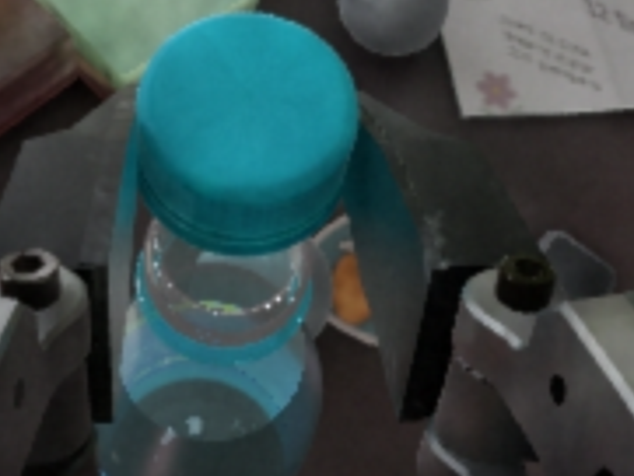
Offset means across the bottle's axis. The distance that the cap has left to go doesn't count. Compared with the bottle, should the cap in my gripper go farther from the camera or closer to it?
It should go closer to the camera.
